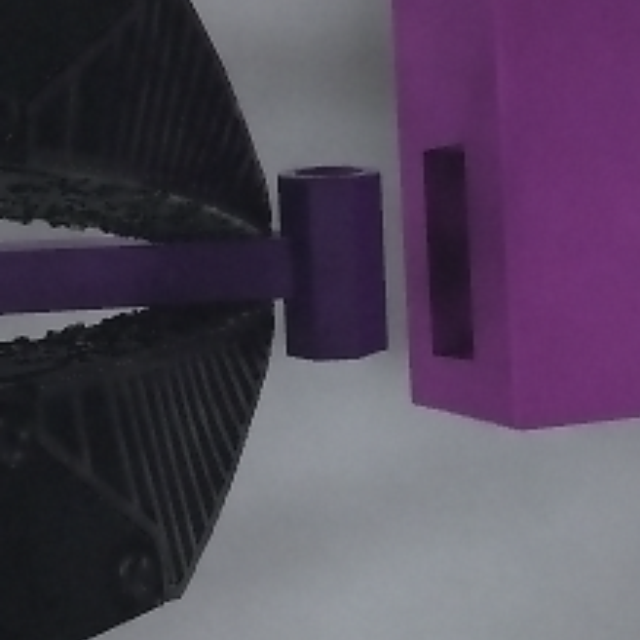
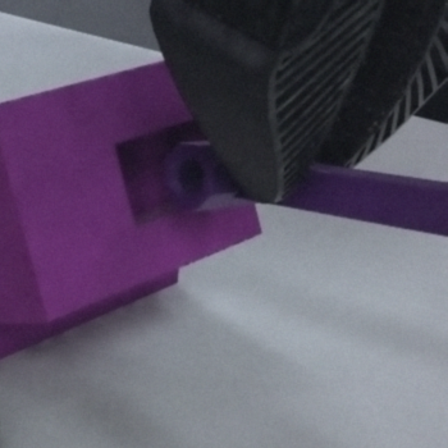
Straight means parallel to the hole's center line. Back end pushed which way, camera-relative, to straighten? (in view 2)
Toward the camera.
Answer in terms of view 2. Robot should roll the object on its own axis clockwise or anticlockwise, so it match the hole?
anticlockwise
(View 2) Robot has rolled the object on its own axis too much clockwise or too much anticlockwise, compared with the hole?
clockwise
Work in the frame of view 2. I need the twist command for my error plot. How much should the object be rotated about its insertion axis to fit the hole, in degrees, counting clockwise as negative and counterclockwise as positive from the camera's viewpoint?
10°
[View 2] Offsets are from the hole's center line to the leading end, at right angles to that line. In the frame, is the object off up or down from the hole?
down
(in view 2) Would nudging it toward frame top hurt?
No
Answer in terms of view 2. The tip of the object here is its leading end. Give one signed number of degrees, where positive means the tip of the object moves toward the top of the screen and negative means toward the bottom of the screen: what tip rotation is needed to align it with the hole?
-14
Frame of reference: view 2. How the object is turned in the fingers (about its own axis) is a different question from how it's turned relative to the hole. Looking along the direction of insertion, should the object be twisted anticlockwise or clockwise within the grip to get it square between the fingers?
anticlockwise
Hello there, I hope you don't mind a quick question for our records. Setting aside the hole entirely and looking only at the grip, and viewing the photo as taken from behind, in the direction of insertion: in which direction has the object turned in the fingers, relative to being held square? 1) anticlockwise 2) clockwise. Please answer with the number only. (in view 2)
2
